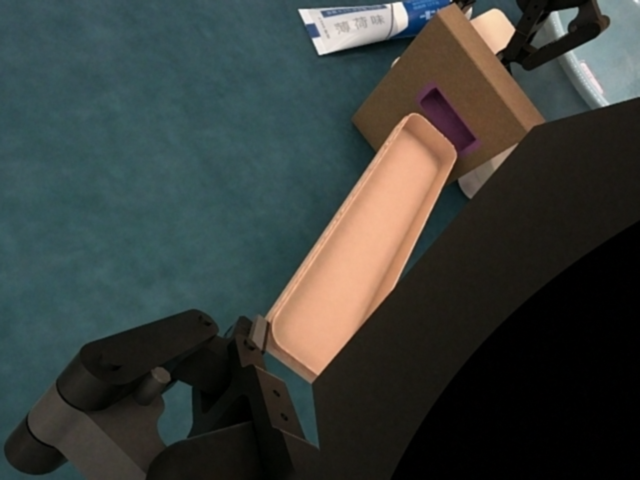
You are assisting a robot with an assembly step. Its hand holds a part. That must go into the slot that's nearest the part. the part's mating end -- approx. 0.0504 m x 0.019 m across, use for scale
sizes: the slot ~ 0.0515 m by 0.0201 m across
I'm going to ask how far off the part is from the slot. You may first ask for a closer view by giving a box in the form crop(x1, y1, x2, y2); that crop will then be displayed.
crop(230, 40, 560, 370)
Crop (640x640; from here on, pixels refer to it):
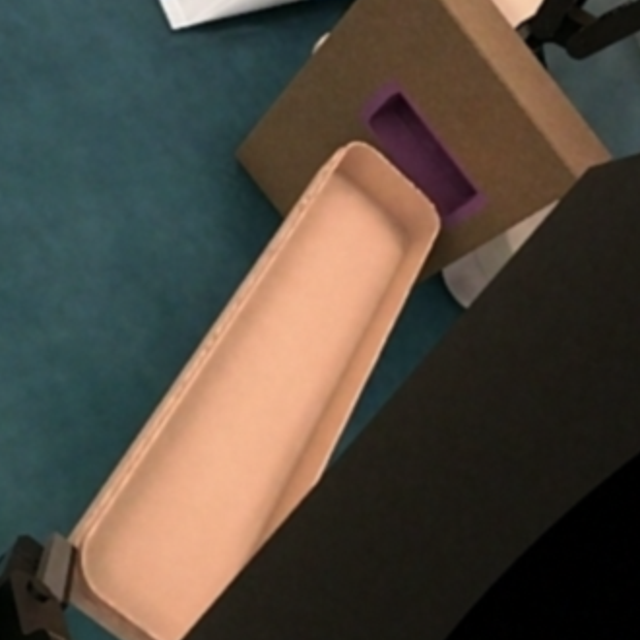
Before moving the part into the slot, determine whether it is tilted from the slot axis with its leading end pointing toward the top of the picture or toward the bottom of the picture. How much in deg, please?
14 deg up
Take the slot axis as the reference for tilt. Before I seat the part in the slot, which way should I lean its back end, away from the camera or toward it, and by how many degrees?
Away from the camera, by 6 degrees.
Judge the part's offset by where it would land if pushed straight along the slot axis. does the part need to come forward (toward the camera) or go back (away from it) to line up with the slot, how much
forward, 9 mm
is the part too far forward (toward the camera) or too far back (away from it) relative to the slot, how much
too far back, 9 mm
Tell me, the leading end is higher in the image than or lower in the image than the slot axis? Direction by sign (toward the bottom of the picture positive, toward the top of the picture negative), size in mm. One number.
1
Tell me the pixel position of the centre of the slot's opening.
(420, 156)
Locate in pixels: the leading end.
(386, 185)
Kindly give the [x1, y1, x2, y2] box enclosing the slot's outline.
[365, 89, 479, 220]
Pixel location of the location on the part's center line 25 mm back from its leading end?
(365, 222)
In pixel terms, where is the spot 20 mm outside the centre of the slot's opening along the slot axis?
(393, 177)
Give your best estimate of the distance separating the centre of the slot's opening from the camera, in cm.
31.7 cm
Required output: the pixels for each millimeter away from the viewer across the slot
2.2
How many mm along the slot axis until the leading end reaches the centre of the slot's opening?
15 mm
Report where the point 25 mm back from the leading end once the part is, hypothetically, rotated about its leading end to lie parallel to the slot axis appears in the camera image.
(350, 213)
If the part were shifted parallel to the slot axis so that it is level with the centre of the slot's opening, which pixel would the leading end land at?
(407, 170)
